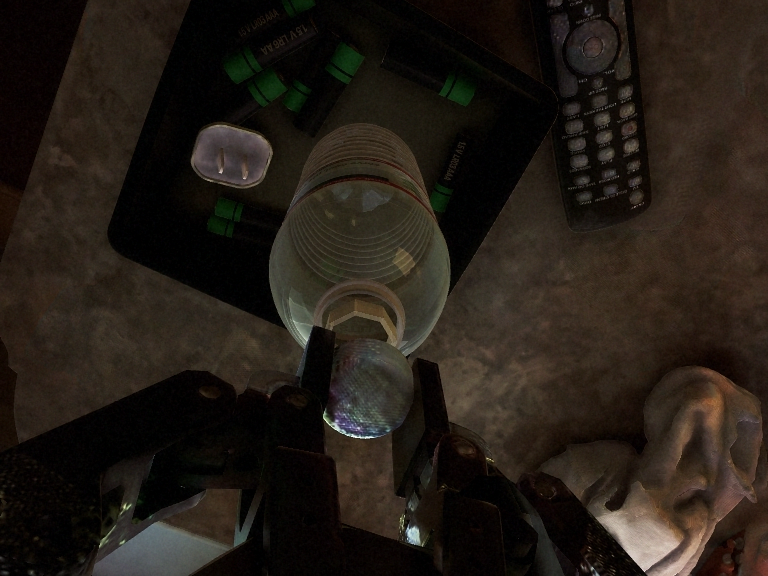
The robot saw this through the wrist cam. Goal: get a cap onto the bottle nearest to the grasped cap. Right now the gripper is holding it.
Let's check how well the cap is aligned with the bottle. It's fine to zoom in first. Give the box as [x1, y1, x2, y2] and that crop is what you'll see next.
[270, 270, 440, 440]
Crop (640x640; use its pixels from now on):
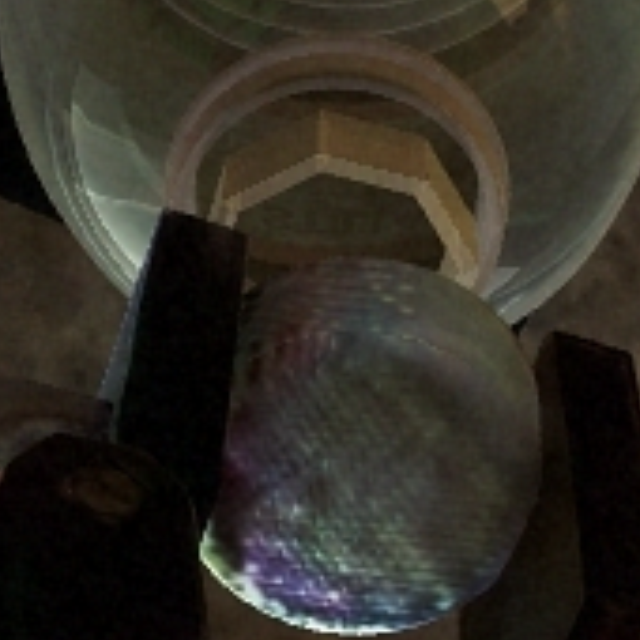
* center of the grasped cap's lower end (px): [360, 411]
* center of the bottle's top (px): [335, 282]
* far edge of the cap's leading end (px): [358, 559]
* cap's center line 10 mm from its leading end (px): [357, 488]
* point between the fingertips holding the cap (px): [357, 376]
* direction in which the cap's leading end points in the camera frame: [-0.01, -0.42, 0.91]
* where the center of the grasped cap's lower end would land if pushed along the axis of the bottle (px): [359, 376]
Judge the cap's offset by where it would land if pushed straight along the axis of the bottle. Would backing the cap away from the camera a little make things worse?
Yes
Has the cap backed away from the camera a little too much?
Yes
